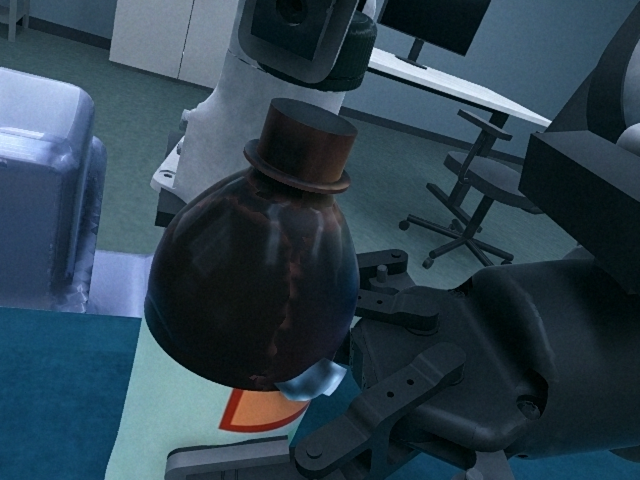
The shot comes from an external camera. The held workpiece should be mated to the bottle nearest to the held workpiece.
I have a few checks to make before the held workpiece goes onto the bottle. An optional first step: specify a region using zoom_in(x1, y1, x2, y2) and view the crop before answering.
zoom_in(200, 0, 430, 230)
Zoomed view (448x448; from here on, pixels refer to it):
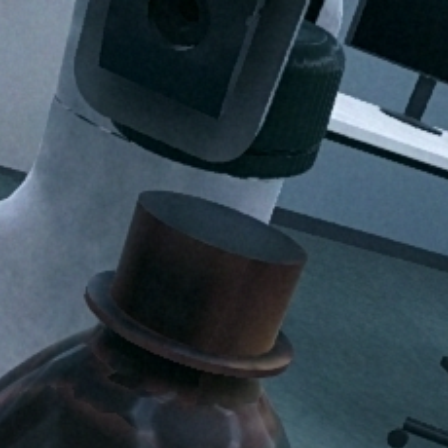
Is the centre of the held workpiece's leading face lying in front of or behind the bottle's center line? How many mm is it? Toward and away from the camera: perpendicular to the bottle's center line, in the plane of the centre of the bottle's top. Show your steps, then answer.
Lower end at [213, 137], bottle at [224, 225]
Gap along the axis ≈ 10.4 mm
Pushed straight on, it lands at [189, 209]
Its miss has a component of 2.5 px away from the viewer
Scale that way ≈ 1.64 px/mm
Offset = 2.5 / 1.64 = 1.5 mm
=> behind, 1.5 mm
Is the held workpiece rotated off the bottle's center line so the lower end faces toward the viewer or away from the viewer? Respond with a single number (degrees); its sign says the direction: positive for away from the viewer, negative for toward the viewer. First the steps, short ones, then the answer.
If it were straight, the held workpiece would be seen about 81° from end-on
It's seen about 73° from end-on
Its top leans 81 - 73 = 8° toward the viewer, so its lower end points away from the viewer
=> +8
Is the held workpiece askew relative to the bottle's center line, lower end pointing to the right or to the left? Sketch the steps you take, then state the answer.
Lower end at [213, 137]
10 mm back along its center line: [229, 61]
If it were straight, that would be at [238, 62]
The difference has a component of 8.8 px to the left
At about 7.7 px/mm, that's 8.8 / 7.7 = 1.1 mm
Its top leans asin(1.1 / 10) = 6° that way, so its lower end points to the right
=> right
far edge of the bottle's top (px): [229, 206]
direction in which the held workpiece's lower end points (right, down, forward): [-0.22, 0.79, 0.58]
